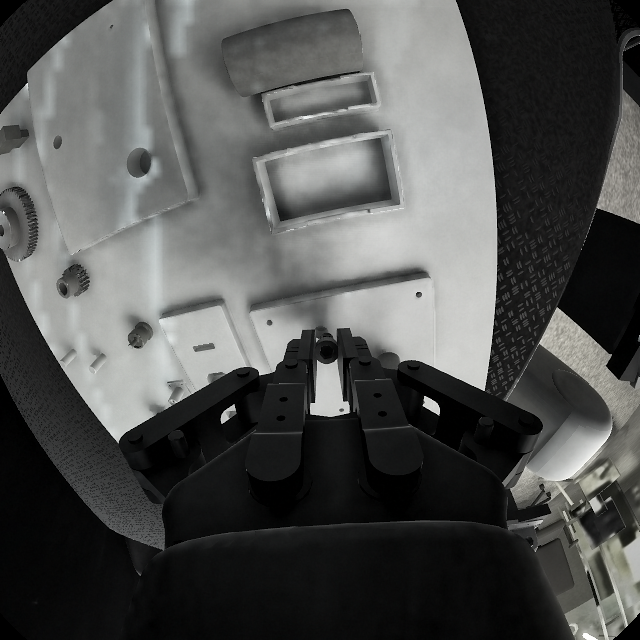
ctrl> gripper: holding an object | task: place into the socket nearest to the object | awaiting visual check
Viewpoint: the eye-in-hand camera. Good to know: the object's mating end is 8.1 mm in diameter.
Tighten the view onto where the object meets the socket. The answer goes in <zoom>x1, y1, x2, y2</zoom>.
<zoom>280, 290, 380, 390</zoom>
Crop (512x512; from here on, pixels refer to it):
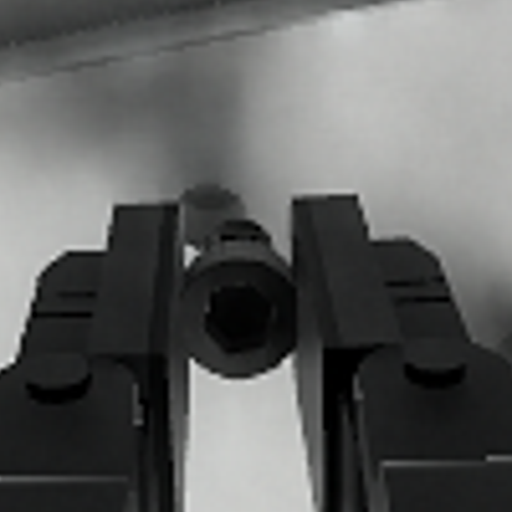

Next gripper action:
Swing the object's tail end 20° farther from the camera, pivoting on its leading end. Shift the object 4 mm left and 2 mm closer to the camera. Then guide it straight in.
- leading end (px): (238, 252)
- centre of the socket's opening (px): (209, 218)
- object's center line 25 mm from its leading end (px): (239, 310)
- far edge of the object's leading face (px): (238, 286)
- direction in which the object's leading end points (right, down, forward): [0.02, -0.17, 0.98]
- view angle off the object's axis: 14°
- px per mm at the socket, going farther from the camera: 7.2
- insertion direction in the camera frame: [0.02, -0.49, 0.87]
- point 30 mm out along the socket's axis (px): (204, 373)
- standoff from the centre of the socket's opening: 4 mm
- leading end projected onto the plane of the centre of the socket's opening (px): (238, 233)
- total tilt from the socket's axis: 20°
